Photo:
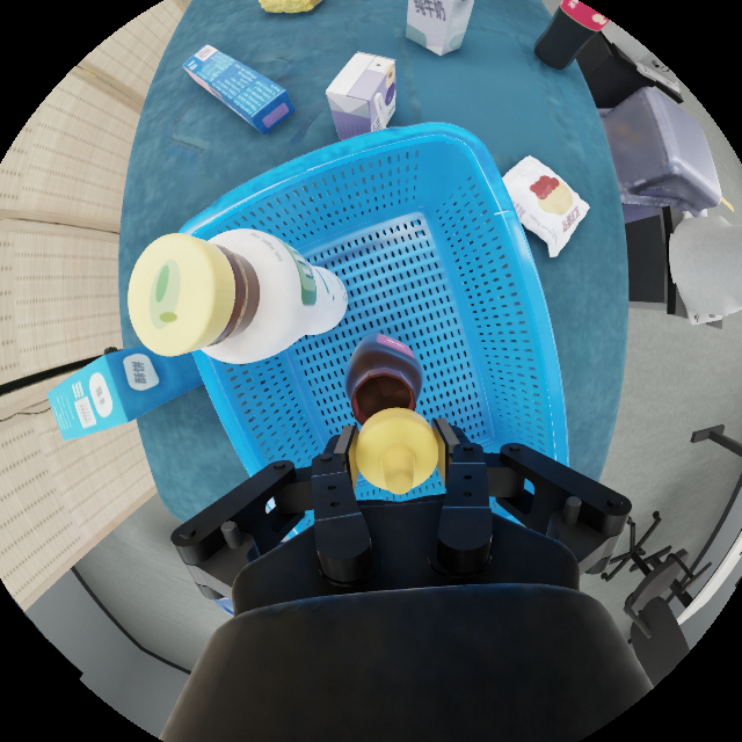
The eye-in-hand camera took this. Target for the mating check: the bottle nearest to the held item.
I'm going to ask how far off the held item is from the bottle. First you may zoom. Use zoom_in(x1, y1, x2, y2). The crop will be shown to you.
zoom_in(320, 320, 550, 550)
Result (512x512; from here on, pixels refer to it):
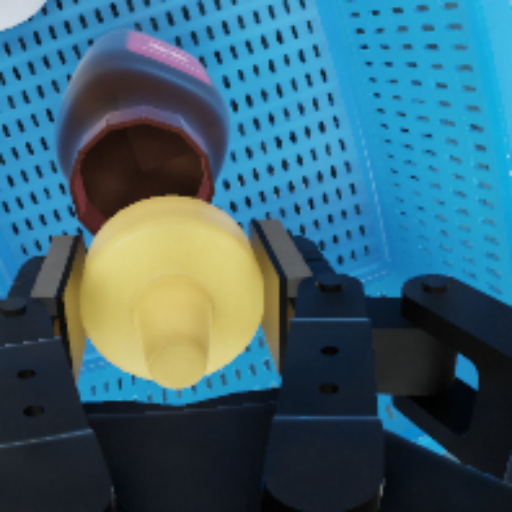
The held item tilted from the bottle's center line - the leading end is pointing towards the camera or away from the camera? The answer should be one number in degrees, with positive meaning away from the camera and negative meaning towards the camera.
0.9
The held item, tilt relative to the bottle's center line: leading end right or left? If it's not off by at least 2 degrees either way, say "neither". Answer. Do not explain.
neither
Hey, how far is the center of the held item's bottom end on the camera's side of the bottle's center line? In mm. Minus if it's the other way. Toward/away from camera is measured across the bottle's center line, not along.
-20
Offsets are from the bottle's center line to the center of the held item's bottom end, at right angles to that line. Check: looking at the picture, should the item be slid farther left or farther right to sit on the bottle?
Farther left
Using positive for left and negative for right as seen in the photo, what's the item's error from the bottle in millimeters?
-6 mm
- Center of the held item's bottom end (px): (170, 275)
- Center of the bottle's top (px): (141, 189)
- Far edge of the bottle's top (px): (145, 255)
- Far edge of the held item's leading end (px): (172, 348)
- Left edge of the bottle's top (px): (68, 192)
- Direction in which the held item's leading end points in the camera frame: [0.04, -0.20, 0.98]
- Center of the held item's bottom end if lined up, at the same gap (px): (141, 199)
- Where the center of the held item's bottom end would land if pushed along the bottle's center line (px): (169, 262)
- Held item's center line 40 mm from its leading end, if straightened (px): (178, 371)
